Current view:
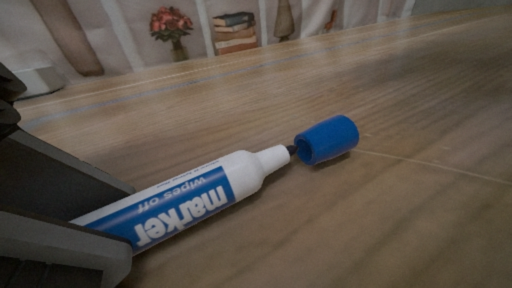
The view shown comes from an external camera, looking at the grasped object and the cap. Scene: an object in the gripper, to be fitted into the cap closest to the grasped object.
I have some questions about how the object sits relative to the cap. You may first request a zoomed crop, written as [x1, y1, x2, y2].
[230, 90, 330, 190]
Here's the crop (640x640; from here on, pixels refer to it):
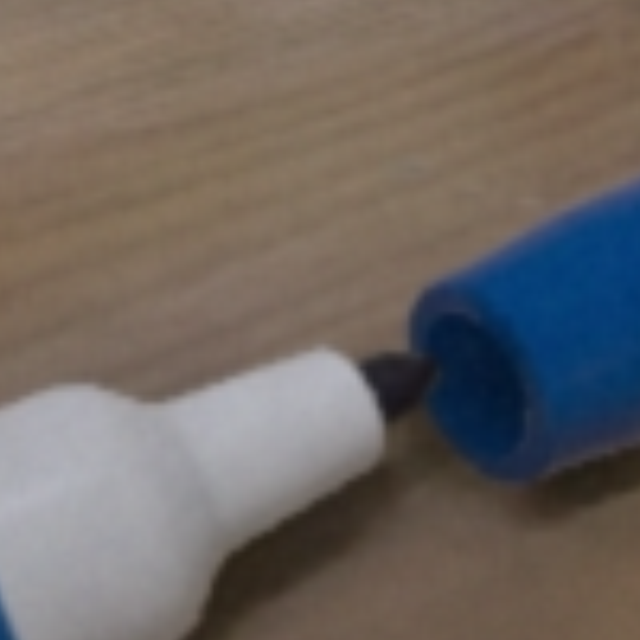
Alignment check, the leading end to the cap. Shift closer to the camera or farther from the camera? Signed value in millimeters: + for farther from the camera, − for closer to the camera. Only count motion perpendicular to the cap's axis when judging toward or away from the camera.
-2.1
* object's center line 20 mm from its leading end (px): [203, 476]
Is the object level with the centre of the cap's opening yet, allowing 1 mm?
yes
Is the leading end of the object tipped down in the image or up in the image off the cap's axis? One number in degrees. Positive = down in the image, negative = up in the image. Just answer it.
-1
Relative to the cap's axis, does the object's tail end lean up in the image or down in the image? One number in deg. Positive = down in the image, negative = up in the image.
1
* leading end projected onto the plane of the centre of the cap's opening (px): [444, 363]
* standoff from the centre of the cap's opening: 0.0 mm
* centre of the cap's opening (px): [471, 385]
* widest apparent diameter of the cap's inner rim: 154 px
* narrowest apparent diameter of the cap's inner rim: 81 px
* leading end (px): [444, 363]
